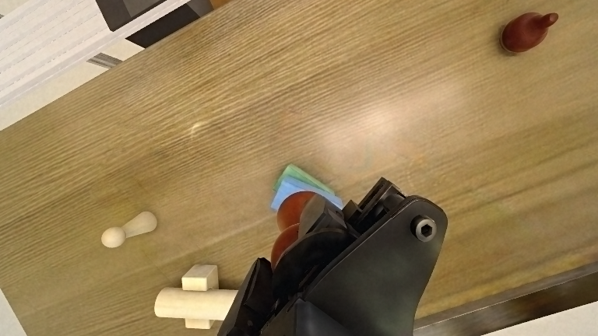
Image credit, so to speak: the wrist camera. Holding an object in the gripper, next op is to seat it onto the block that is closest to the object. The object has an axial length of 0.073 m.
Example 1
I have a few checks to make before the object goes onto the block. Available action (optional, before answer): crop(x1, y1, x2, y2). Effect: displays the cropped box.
crop(250, 130, 380, 260)
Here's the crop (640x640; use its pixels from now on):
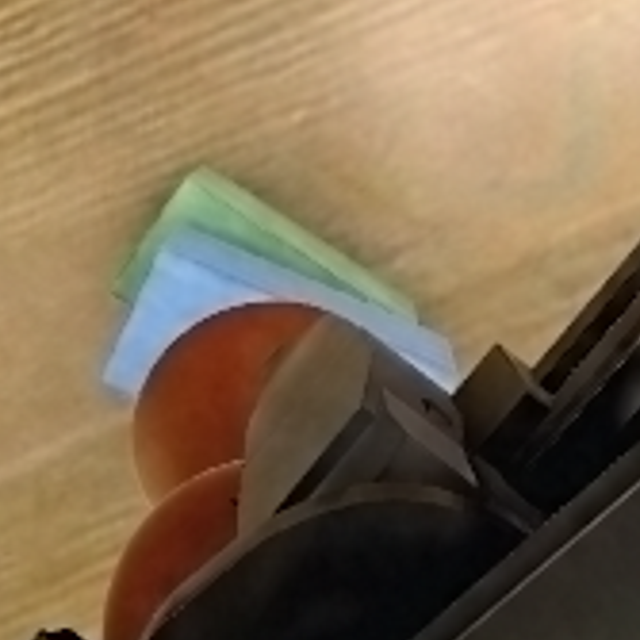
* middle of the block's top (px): (276, 381)
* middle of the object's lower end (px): (275, 438)
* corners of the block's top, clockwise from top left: (153, 243), (463, 375), (398, 518), (95, 386)
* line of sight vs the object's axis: 18.4 deg
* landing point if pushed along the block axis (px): (296, 346)
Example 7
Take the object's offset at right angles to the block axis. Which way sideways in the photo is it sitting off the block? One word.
right
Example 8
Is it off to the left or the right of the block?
right
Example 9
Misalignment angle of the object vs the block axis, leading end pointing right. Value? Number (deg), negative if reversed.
-3.9
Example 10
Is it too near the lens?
Yes
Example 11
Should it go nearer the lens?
No
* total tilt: 3.9 deg
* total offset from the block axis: 7.5 mm
